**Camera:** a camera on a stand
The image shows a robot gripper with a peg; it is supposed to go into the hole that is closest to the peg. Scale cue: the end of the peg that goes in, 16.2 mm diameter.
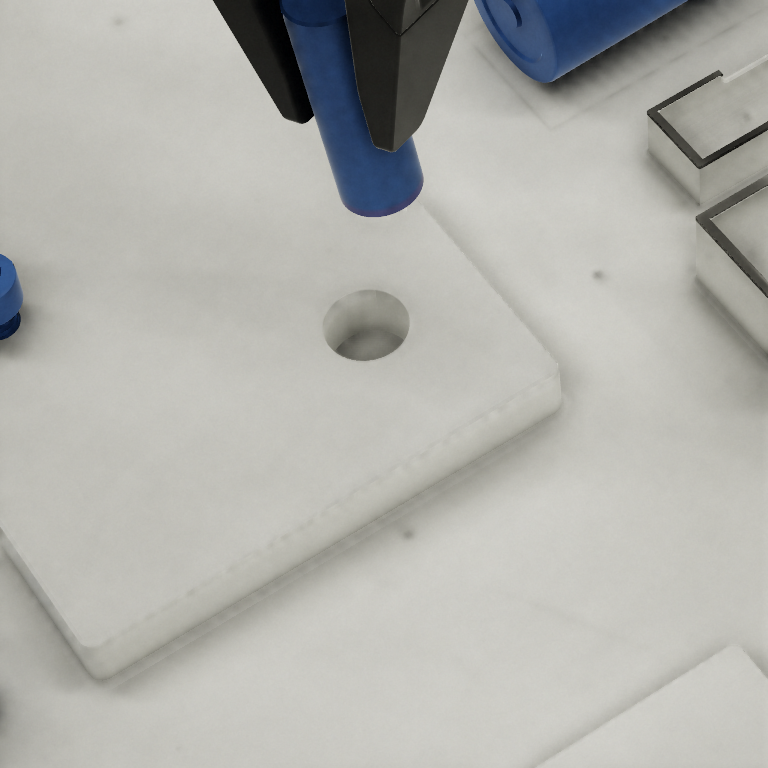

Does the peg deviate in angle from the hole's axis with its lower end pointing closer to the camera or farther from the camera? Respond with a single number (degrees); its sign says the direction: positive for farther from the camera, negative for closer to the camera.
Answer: -6
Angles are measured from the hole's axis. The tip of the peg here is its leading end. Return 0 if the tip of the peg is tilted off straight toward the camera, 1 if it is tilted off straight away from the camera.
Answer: 0
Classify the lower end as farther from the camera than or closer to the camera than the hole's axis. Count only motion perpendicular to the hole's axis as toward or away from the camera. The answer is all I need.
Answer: Farther
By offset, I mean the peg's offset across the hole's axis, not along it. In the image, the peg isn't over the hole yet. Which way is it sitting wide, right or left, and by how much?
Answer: Right, 7.0 mm
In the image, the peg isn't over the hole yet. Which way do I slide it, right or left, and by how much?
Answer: Left, 7.0 mm
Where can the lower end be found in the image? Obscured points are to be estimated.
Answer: (382, 187)
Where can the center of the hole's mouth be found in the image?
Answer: (365, 324)
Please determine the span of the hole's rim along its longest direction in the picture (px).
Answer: 87 px
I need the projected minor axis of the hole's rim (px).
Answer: 70 px
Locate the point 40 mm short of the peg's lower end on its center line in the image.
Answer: (334, 33)
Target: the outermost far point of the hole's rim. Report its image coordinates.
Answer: (360, 289)
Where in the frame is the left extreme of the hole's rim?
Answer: (322, 331)
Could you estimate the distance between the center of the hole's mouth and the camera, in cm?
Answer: 59.0 cm
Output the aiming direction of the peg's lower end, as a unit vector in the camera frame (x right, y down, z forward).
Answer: [0.21, 0.63, 0.75]
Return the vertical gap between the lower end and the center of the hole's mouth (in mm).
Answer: 33.2 mm
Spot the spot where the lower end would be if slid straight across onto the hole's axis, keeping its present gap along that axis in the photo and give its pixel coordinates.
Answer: (348, 220)
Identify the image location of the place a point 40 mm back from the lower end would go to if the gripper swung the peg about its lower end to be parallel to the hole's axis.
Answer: (361, 46)
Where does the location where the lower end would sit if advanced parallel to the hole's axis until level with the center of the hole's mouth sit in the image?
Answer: (397, 292)
